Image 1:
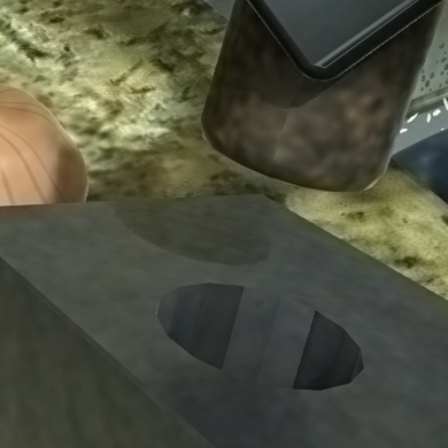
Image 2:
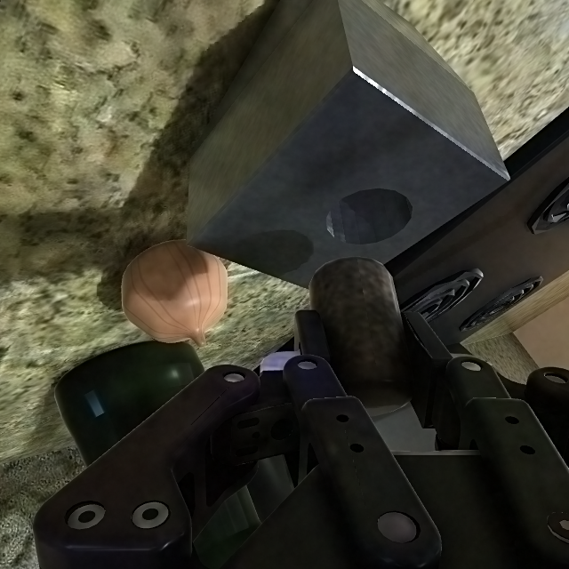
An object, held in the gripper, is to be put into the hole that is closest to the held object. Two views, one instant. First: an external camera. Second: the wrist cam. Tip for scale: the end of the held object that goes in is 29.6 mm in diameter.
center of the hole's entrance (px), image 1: [260, 331]
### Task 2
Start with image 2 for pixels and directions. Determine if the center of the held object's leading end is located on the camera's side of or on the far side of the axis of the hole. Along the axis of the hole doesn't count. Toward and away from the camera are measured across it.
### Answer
far side
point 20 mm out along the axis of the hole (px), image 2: [377, 261]
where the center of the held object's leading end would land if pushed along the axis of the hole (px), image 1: [248, 299]
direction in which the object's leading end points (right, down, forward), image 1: [-0.26, 0.93, 0.27]
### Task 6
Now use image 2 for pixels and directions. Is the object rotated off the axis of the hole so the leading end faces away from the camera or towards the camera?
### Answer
away
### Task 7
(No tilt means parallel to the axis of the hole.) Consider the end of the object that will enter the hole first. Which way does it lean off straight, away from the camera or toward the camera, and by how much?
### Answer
Away from the camera, 2.5°
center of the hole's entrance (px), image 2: [368, 218]
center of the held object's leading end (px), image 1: [285, 165]
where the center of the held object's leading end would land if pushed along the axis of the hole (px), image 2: [340, 225]
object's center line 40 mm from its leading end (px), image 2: [363, 380]
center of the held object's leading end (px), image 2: [349, 276]
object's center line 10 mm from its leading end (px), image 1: [304, 104]
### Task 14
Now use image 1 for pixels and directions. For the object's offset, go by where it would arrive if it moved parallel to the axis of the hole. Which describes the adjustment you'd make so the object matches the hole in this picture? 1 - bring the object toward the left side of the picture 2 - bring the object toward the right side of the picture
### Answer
2
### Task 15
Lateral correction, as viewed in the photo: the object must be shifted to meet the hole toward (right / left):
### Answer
Right
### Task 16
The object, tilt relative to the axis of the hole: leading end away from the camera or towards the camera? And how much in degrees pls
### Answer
towards, 1.5 deg
